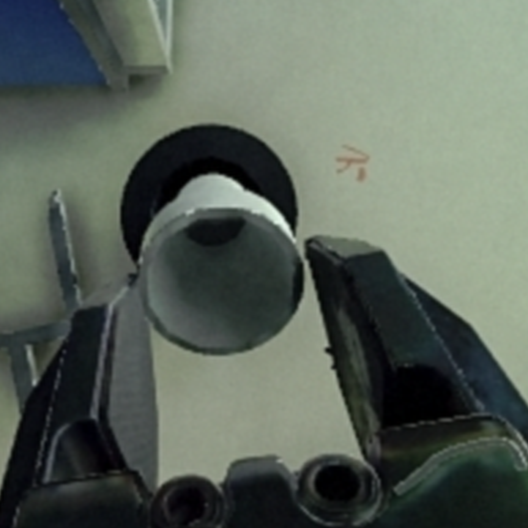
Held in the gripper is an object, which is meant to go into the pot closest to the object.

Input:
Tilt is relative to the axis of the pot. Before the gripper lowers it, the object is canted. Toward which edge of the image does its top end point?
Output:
Right
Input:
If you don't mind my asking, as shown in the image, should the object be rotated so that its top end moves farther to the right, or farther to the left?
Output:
Its top end should move 4° farther to the left.
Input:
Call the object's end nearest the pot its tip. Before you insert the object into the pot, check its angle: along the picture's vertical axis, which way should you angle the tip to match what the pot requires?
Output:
Down
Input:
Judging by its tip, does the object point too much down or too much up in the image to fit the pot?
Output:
up
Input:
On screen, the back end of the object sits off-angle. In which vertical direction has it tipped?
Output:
Down
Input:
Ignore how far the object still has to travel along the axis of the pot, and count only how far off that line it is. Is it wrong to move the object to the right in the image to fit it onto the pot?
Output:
Yes
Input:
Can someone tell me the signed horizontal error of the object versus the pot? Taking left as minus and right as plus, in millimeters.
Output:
+1.6 mm
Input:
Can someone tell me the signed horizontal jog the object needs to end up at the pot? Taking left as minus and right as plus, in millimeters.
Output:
-1.6 mm
